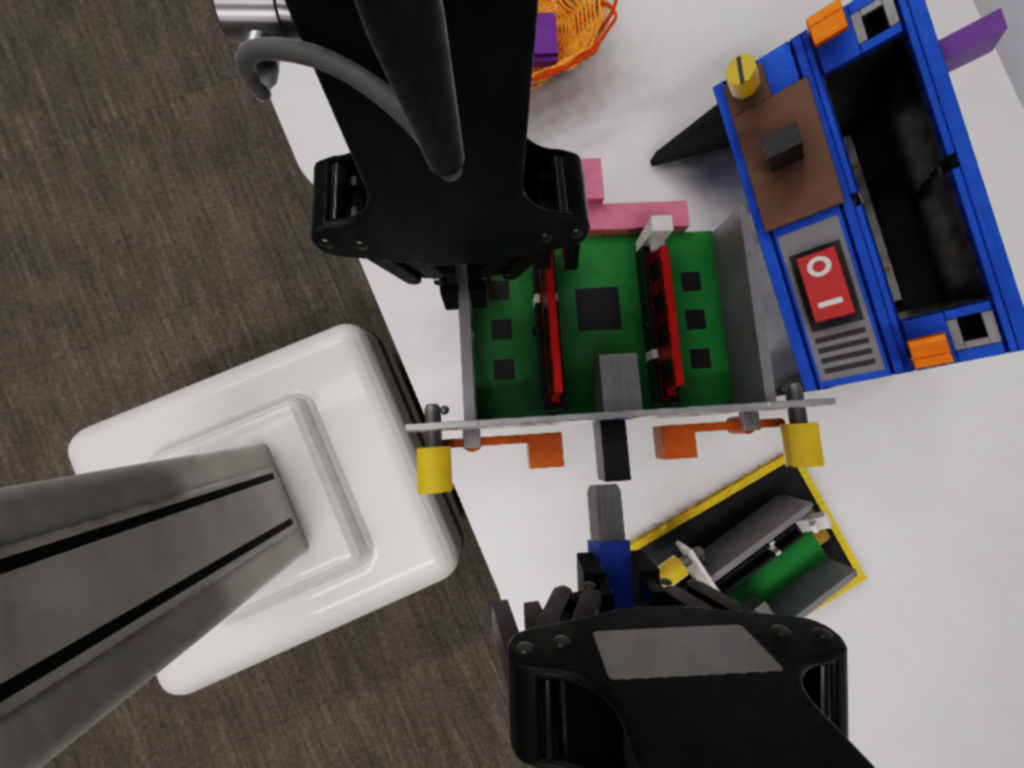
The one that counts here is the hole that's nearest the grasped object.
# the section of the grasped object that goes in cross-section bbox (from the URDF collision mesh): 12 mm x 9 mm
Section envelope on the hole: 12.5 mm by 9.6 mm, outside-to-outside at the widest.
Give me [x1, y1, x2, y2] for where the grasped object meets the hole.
[480, 360, 720, 600]
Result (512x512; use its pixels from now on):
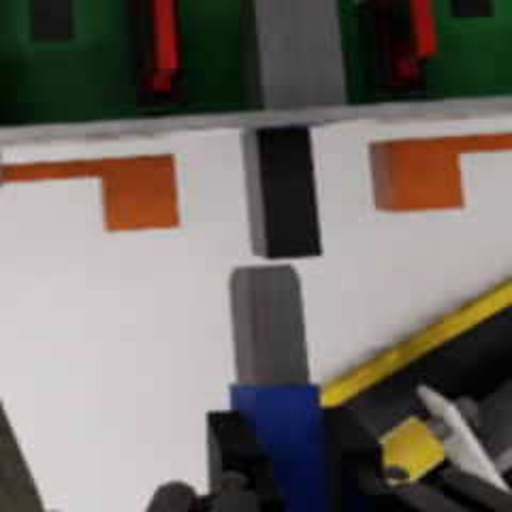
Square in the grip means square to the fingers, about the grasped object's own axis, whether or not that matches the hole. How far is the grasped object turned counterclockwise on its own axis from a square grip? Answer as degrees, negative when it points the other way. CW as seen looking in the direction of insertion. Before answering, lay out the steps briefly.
Across its leading end, its midline runs from [237, 266] to [287, 264]
Square in the fingers, that would run from [236, 266] to [289, 264]
So it's rolled about 13° clockwise
Final answer: -13
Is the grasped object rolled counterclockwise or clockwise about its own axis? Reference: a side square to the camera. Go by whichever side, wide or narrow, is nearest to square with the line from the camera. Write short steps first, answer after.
Across its leading end, its midline runs from [237, 266] to [287, 264]
Square to the camera, that would run from [235, 266] to [289, 264]
So it's rolled about 25° clockwise
Final answer: Clockwise
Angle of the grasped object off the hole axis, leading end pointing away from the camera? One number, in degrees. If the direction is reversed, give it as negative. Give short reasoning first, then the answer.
Leading end at [262, 265]
30 mm back along its center line: [276, 421]
If it were straight, that would be at [275, 417]
The difference has a component of 4.6 px towards the camera
At about 1.37 px/mm, that's 4.6 / 1.37 = 3.4 mm
Its back end leans asin(3.4 / 30) = 7° that way, so its leading end points away from the camera
Final answer: 7
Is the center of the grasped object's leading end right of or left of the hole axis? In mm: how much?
Left, 9.6 mm
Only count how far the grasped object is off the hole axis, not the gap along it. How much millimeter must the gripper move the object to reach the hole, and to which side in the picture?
9.6 mm to the right
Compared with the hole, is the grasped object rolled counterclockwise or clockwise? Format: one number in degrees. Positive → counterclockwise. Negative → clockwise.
-11
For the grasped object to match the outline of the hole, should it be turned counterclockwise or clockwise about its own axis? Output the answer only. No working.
Counterclockwise
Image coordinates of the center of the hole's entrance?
[298, 125]
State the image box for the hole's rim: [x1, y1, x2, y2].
[260, 122, 337, 128]
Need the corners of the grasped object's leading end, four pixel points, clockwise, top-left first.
[229, 266], [245, 266], [296, 264], [278, 265]
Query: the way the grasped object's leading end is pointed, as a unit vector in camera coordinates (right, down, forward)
[-0.04, -0.97, 0.24]
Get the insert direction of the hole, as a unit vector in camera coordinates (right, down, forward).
[-0.06, -0.99, 0.13]
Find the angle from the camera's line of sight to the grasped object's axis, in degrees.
90°
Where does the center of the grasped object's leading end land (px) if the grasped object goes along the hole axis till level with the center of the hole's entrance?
[251, 128]
